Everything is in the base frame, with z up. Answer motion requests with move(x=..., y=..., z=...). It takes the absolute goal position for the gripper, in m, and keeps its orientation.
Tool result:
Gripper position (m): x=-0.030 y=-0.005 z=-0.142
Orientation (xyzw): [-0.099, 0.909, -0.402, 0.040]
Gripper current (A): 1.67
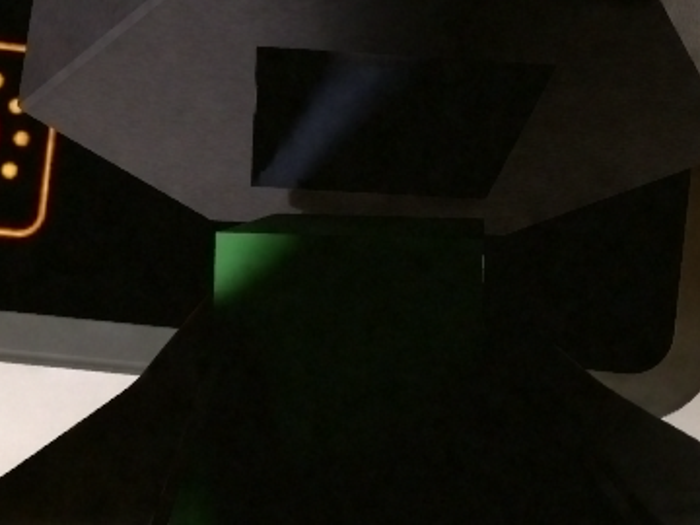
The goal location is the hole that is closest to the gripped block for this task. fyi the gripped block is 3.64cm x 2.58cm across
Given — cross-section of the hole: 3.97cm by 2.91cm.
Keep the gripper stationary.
move(x=-0.030, y=-0.005, z=-0.142)
